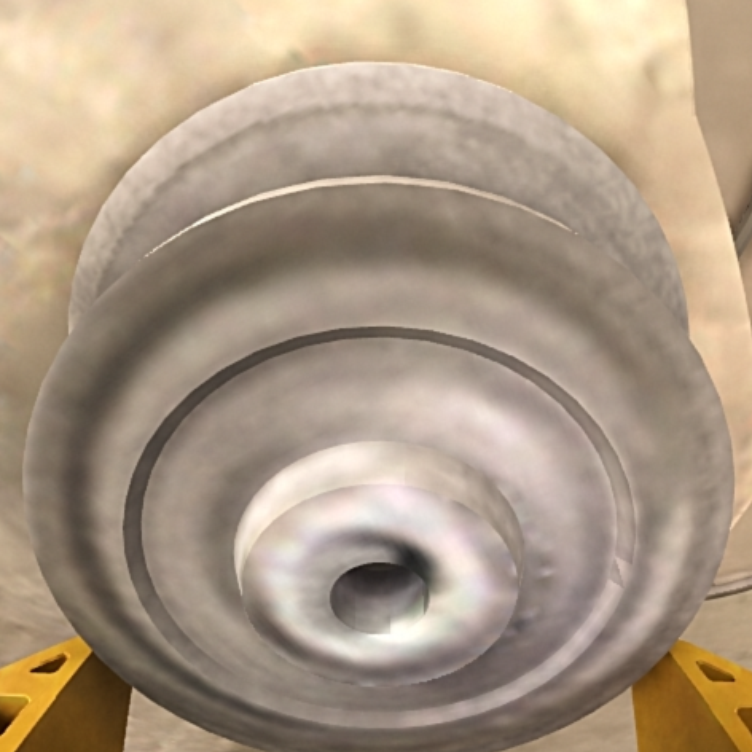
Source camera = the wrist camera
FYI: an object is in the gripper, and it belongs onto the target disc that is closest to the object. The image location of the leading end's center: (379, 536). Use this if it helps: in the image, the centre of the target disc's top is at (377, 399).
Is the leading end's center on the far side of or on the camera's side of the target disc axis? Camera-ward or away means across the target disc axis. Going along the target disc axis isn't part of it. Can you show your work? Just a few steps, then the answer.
Leading end at (379, 536), target disc at (377, 399)
Gap along the axis ≈ 19.8 mm
Pushed straight on, it lands at (381, 451)
Its miss has a component of 51.7 px away from the camera
Scale that way ≈ 5.07 px/mm
Offset = 51.7 / 5.07 = 10.2 mm
=> Far side

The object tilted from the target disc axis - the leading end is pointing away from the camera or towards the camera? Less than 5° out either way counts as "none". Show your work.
If it were straight, the object would be seen about 46° from end-on
It's seen about 38° from end-on
Its back end leans 46 - 38 = 8° towards the camera, so its leading end points away from the camera
=> Away

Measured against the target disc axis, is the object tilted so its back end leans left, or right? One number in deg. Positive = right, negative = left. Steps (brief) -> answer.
Leading end at (379, 536)
10 mm back along its center line: (379, 584)
If it were straight, that would be at (377, 591)
The difference has a component of 1.6 px right
At about 7.67 px/mm, that's 1.6 / 7.67 = 0.2 mm
Its back end leans asin(0.2 / 10) = 1° that way, so its leading end points left
=> 1
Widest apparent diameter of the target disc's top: 596 px
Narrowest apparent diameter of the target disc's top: 497 px
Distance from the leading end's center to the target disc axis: 10.2 mm
